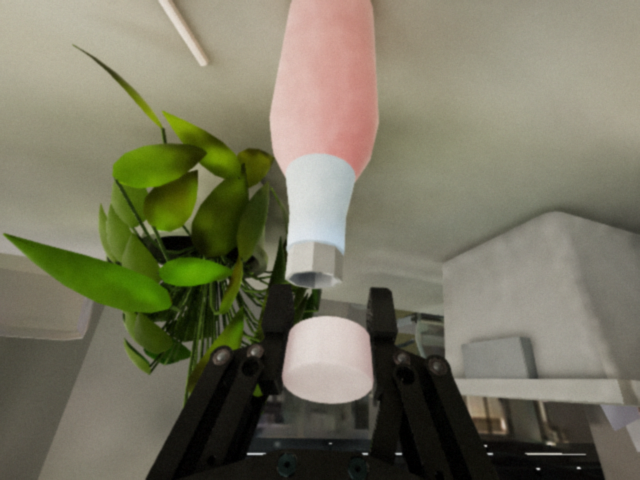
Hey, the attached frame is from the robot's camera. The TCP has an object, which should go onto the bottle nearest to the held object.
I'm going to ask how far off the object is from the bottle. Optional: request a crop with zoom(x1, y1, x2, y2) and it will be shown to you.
zoom(240, 220, 450, 430)
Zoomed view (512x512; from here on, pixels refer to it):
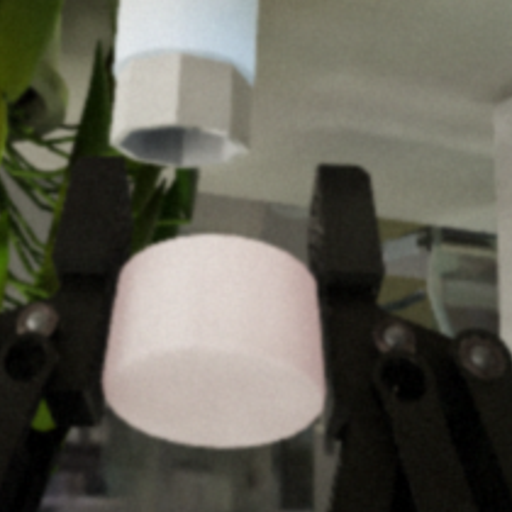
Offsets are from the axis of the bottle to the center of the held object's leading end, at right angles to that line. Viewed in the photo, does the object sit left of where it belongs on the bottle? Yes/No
No
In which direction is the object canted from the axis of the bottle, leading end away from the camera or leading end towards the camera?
away
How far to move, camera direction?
9 mm away from the camera.
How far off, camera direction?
9 mm too close to the camera.
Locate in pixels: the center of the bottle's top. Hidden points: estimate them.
(179, 147)
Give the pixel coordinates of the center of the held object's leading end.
(216, 295)
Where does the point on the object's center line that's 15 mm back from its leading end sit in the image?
(213, 396)
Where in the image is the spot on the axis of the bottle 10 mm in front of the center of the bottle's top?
(175, 203)
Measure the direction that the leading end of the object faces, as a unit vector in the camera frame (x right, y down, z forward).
[0.06, -0.64, 0.77]
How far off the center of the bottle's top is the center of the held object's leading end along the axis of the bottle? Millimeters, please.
26 mm
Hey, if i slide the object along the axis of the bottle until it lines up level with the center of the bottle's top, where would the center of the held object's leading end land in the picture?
(223, 132)
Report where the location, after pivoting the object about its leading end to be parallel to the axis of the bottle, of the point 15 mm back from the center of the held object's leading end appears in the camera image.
(212, 406)
